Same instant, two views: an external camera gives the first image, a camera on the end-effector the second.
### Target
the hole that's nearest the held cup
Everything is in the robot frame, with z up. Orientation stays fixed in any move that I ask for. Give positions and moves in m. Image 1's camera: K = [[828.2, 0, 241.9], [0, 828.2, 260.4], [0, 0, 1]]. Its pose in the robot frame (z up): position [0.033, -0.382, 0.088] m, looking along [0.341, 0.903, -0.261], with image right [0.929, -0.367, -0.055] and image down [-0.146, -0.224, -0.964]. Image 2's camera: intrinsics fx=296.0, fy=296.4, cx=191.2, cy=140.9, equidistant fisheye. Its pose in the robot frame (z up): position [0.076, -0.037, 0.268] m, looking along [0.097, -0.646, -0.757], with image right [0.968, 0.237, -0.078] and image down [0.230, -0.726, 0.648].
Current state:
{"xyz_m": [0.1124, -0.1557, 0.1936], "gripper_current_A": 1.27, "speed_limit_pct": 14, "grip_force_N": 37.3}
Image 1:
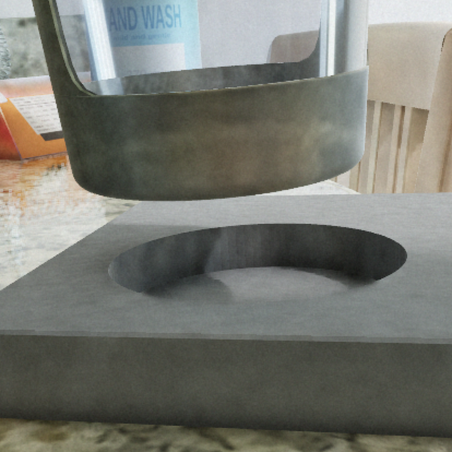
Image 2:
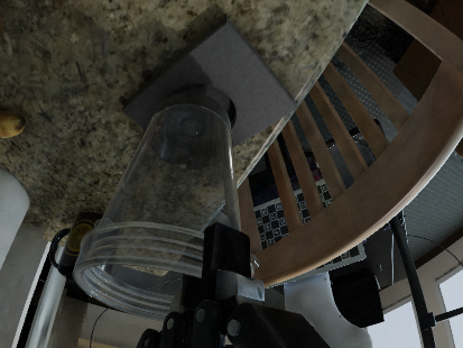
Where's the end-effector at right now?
[0.1124, -0.1557, 0.1936]
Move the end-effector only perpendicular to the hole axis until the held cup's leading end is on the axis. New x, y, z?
[0.1189, -0.1605, 0.1936]
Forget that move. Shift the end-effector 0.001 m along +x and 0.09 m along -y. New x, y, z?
[0.1134, -0.2457, 0.1936]
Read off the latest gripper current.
1.27 A
